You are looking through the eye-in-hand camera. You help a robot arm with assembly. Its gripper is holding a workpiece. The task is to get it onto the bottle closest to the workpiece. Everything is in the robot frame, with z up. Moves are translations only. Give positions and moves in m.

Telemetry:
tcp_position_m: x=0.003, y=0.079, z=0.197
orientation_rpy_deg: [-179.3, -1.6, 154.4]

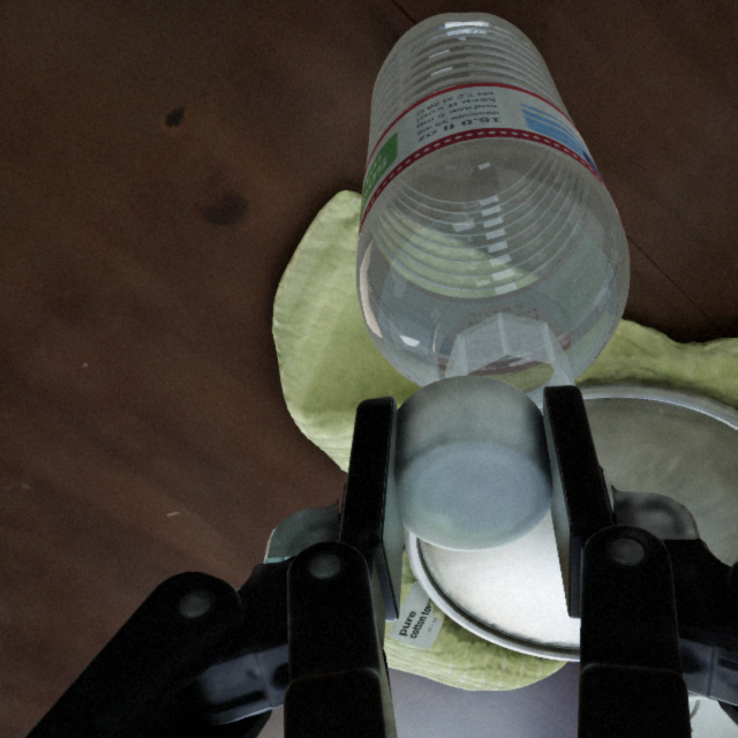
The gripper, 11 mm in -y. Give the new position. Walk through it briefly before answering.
Now at x=0.003, y=0.079, z=0.197
Move by x=0.000, y=-0.011, z=0.000
x: 0.003 + 0.000 = 0.003
y: 0.079 - 0.011 = 0.068
z: 0.197 + 0.000 = 0.197
So: x=0.003, y=0.068, z=0.197
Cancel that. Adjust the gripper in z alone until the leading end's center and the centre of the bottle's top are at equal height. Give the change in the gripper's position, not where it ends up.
x=0.000, y=0.000, z=-0.003
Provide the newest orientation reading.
[-179.3, -1.6, 154.4]
